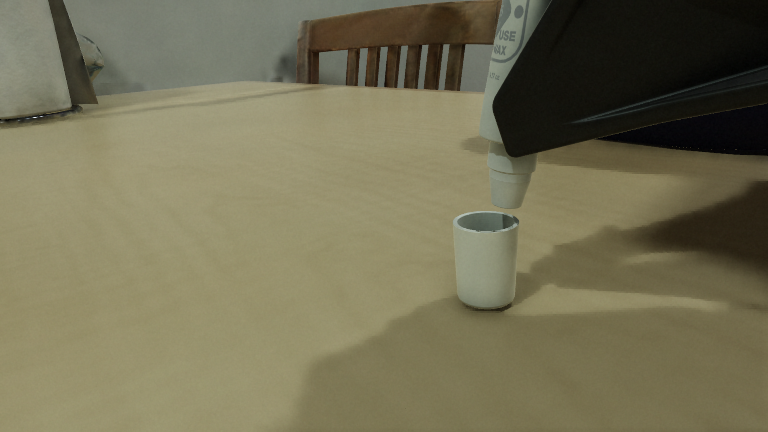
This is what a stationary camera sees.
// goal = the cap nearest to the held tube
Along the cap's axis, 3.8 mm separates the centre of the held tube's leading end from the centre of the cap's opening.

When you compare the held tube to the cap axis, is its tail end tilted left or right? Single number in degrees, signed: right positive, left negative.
6.4
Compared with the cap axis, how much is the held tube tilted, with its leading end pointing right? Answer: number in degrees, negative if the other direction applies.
-6.4
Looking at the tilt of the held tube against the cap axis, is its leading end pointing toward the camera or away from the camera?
Away
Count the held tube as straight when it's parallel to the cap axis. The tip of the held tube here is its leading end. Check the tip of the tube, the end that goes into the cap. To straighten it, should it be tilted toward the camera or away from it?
Toward the camera
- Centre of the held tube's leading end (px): (506, 205)
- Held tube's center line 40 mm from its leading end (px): (530, 17)
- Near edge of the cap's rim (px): (485, 230)
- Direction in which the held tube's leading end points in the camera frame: [-0.04, 0.93, 0.36]
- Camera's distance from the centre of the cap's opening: 12.8 cm
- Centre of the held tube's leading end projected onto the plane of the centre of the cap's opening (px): (506, 221)
